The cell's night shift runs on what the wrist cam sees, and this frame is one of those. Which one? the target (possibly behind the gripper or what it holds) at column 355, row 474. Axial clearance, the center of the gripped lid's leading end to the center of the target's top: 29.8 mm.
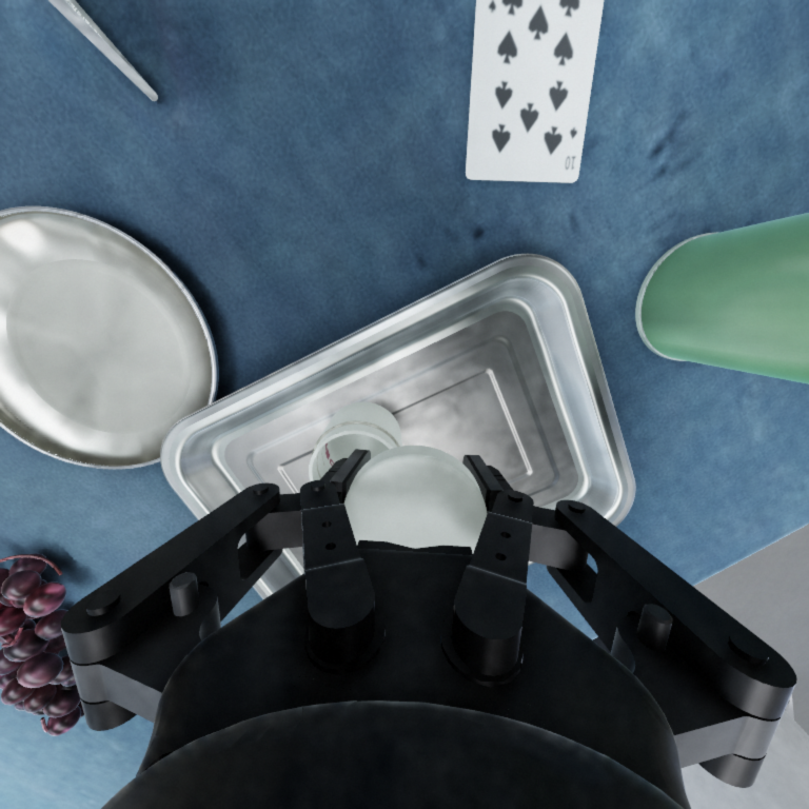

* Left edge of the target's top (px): [308, 471]
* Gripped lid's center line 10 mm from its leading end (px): [414, 523]
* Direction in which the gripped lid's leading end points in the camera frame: [0.05, -0.23, 0.97]
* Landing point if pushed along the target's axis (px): [410, 470]
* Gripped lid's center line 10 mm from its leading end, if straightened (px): [416, 525]

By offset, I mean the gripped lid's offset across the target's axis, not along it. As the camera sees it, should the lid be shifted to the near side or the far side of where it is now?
the far side

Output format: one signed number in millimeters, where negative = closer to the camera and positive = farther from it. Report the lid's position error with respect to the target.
-3.5

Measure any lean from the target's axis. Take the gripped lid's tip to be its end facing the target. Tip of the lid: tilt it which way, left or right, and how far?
5° to the left

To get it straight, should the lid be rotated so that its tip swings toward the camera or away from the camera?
Toward the camera

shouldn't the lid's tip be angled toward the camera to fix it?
yes

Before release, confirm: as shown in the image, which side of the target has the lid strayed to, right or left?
Right

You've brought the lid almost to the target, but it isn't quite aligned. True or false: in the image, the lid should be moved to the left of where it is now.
True
